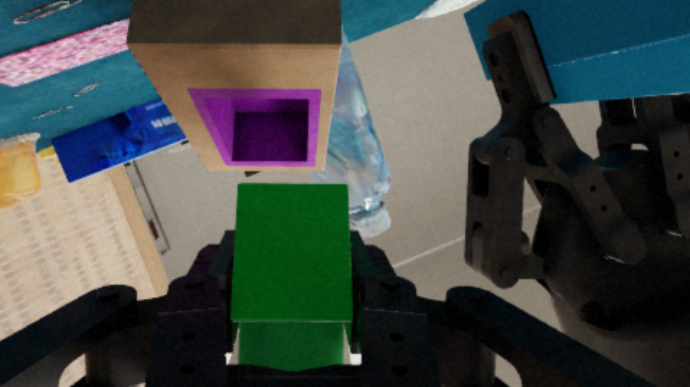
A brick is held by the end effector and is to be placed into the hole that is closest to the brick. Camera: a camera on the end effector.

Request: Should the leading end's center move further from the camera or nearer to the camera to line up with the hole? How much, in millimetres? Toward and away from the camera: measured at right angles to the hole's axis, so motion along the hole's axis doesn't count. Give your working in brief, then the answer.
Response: Leading end at [292, 208], hole at [263, 135]
Gap along the axis ≈ 34.1 mm
Pushed straight in, it lands at [293, 116]
Its miss has a component of 19.6 px nearer to the camera
Scale that way ≈ 1.01 px/mm
Offset = 19.6 / 1.01 = 19.4 mm
So: 19.4 mm further

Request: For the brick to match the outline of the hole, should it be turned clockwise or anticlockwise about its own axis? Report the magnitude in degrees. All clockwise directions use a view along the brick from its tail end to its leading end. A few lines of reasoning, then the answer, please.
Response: Across its leading end, its midline runs from [247, 207] to [337, 208]
Matched to the hole, that would run from [247, 208] to [337, 208]
So it's rolled about 2° clockwise
So: 2° anticlockwise
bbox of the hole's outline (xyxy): [202, 98, 309, 161]
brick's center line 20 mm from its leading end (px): [291, 268]
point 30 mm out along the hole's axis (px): [261, 208]
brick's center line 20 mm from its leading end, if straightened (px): [291, 268]
